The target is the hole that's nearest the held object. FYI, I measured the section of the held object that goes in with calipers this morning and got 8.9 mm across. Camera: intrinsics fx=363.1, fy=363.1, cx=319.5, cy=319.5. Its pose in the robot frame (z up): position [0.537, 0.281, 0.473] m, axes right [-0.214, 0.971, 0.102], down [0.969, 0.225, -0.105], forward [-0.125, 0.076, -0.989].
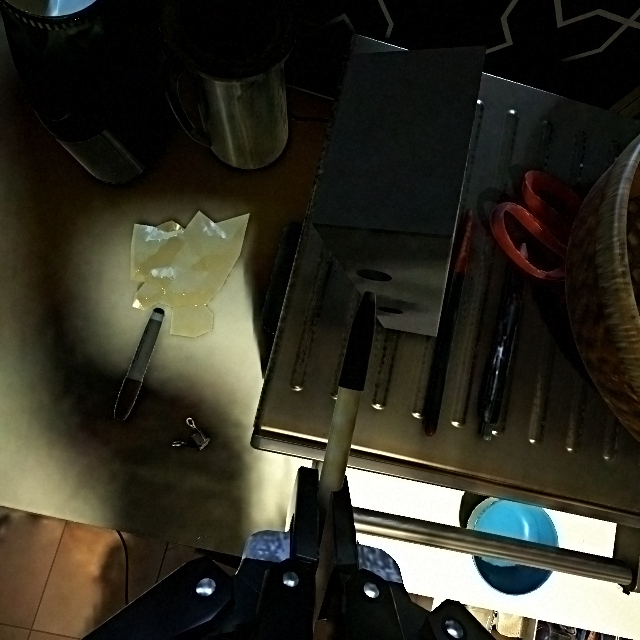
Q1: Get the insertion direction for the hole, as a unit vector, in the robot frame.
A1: [-1.00, 0.00, 0.00]
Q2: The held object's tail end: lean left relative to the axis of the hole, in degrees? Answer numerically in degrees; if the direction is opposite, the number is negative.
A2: 0
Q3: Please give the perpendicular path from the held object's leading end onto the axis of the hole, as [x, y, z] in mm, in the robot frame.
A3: [0.0, 0.3, -1.7]
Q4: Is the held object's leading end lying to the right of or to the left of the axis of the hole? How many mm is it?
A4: 0.1 mm right
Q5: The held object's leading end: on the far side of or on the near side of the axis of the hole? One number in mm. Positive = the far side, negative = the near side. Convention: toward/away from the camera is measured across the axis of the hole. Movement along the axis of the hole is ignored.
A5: -1.7
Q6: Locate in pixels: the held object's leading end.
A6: (370, 292)
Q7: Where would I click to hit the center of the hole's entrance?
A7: (373, 275)
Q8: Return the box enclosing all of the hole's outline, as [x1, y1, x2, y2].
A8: [355, 269, 391, 281]
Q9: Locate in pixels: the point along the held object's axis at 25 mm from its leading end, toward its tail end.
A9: (355, 362)
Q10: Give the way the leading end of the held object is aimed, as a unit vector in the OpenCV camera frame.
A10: [0.21, -0.97, 0.10]
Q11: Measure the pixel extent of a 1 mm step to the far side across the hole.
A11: 0.8
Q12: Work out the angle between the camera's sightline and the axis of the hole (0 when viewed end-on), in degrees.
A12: 74
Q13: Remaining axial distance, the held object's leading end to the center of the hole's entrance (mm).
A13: 6.7 mm
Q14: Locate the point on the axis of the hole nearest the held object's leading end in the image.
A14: (369, 293)
